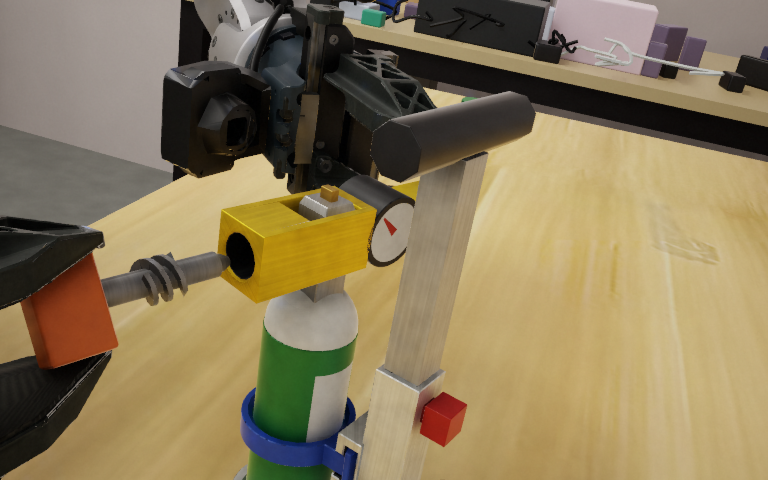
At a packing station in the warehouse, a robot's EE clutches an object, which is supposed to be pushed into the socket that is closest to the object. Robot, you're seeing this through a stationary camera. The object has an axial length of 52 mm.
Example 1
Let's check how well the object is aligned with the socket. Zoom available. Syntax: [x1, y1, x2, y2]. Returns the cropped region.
[130, 180, 310, 360]
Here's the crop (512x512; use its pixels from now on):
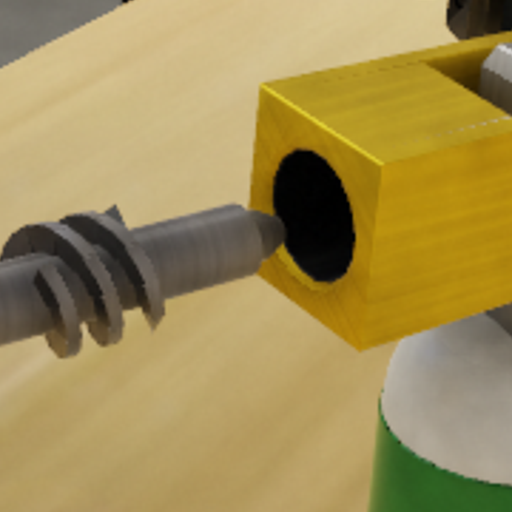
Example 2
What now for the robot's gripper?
It's lined up and straight, so push it straight in.
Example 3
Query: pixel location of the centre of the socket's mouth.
(309, 216)
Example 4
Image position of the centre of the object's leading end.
(280, 229)
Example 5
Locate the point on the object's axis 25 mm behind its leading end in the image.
(34, 294)
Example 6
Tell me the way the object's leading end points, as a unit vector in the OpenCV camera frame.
[0.70, -0.21, 0.68]
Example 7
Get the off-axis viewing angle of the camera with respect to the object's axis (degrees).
59°
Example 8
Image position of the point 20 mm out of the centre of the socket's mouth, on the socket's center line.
(121, 268)
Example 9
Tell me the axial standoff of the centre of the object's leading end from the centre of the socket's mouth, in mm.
2.3 mm
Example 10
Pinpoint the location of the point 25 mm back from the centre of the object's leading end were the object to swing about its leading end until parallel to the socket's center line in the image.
(37, 296)
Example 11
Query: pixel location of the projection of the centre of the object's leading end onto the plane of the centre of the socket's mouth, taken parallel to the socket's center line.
(300, 223)
